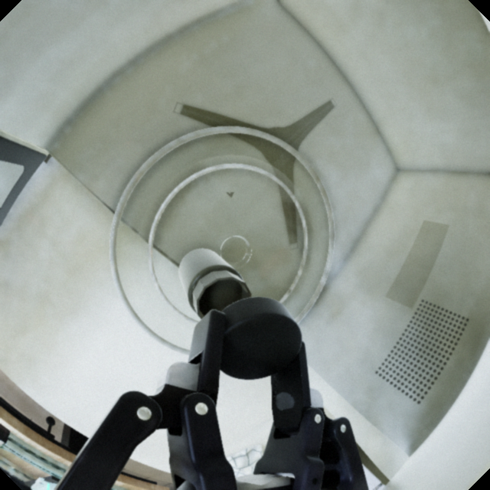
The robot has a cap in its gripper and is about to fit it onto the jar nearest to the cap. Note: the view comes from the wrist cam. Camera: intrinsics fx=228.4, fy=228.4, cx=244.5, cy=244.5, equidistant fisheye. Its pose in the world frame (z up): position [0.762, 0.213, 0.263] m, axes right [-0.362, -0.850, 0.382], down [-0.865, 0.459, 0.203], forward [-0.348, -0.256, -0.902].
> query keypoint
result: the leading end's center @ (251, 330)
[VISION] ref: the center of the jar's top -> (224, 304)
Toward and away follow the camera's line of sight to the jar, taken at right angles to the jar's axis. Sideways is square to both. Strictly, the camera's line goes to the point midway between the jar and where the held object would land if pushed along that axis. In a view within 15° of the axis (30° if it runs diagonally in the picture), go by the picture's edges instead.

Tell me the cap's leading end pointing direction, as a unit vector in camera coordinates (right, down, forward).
[-0.20, -0.30, 0.93]

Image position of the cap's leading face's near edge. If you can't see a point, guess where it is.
(230, 302)

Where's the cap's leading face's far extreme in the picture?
(268, 352)

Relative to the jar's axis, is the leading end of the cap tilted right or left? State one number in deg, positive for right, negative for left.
+12

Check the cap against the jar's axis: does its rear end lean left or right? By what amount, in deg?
left, 12°

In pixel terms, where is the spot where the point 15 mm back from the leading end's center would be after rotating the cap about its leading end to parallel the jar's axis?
(264, 346)

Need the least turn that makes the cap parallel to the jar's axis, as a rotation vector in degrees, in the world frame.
[12, 1, 0]

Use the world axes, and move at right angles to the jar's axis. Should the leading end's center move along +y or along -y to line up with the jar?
+y

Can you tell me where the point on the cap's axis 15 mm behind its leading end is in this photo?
(258, 349)

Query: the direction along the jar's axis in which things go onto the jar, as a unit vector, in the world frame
[0.00, 0.00, -1.00]

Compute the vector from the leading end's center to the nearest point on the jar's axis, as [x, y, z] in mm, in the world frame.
[1.8, 3.4, 0.0]

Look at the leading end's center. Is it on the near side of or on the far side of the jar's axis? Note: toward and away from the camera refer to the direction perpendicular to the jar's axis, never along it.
far side

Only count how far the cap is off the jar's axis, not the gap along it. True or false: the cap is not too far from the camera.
False

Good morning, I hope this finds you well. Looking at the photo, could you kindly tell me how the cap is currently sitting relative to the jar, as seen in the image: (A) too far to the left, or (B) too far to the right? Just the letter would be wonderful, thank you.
B

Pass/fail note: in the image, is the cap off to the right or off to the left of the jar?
Off to the right

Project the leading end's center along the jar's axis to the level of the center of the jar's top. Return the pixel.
(230, 303)
